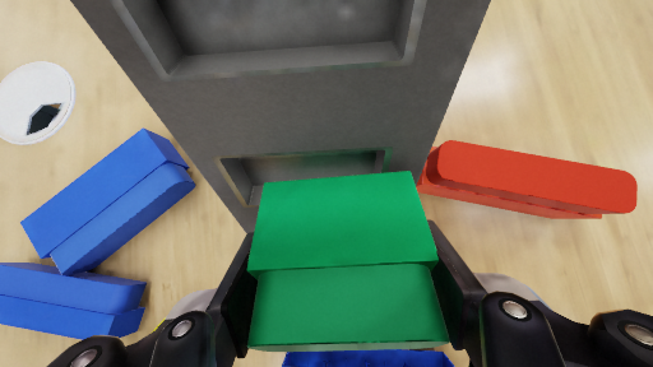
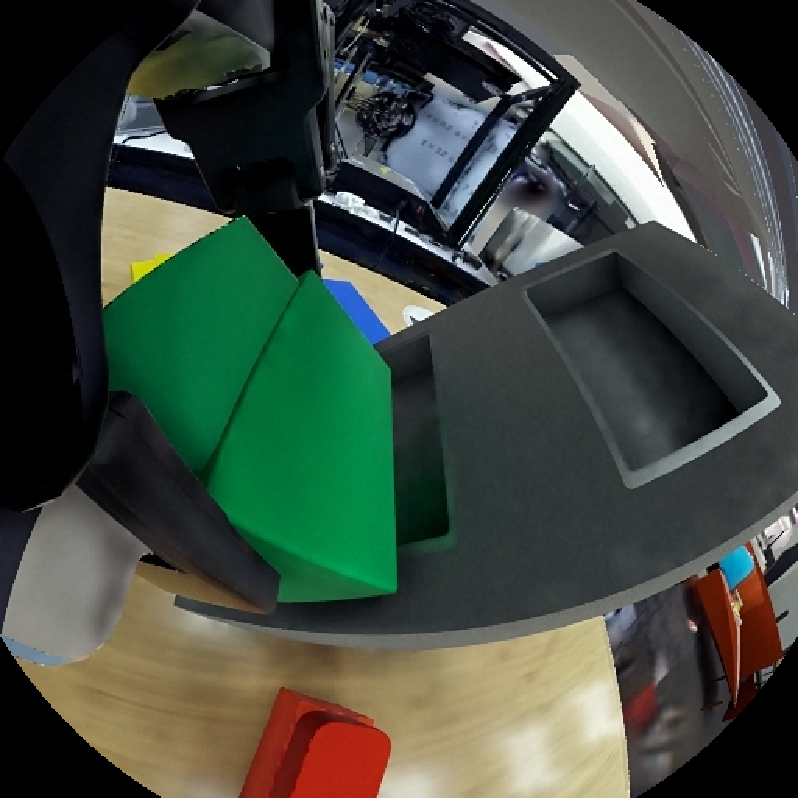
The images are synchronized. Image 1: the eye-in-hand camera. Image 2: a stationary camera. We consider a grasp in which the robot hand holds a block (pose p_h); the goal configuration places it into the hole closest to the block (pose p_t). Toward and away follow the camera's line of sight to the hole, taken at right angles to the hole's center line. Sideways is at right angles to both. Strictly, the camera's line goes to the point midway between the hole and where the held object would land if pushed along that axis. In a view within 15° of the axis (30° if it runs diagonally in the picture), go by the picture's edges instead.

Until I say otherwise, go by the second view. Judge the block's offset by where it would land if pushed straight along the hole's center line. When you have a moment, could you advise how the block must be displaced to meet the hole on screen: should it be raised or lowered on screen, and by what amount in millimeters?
Raised, 15.2 mm

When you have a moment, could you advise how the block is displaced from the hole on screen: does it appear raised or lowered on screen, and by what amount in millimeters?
Lowered, 15.2 mm

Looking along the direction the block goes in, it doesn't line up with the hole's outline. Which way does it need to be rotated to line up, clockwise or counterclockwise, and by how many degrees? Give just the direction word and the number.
clockwise 3

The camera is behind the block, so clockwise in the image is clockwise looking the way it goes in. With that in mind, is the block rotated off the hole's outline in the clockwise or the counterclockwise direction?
It's rotated off in the counterclockwise direction.
